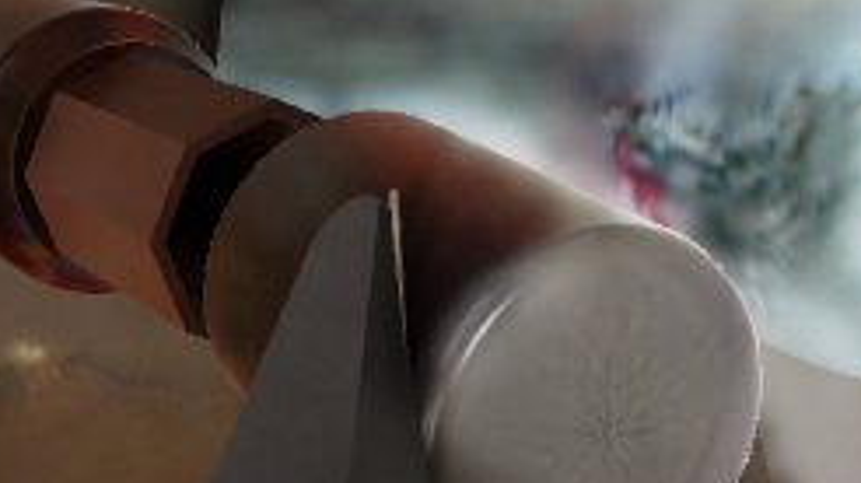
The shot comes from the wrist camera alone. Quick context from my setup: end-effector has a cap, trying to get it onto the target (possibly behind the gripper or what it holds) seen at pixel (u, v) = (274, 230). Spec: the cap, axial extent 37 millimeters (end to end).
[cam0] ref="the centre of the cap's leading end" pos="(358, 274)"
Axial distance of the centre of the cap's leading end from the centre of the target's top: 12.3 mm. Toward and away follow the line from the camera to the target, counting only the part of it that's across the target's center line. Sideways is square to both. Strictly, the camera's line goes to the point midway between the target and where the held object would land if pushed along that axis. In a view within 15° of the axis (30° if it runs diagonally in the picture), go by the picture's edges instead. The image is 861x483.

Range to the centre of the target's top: 16.5 cm
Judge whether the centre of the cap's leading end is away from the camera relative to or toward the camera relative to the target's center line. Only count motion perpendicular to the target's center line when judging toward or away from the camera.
Away
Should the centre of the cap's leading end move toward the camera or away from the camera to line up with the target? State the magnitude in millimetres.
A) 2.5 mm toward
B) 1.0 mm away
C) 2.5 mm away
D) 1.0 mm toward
A
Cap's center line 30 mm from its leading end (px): (547, 392)
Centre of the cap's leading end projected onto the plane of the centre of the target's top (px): (294, 244)
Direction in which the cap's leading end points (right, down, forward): [-0.47, -0.26, 0.84]
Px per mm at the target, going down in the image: 11.0
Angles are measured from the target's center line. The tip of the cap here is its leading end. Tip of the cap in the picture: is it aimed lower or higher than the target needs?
higher
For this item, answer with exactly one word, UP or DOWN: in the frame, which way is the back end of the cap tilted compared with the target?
DOWN
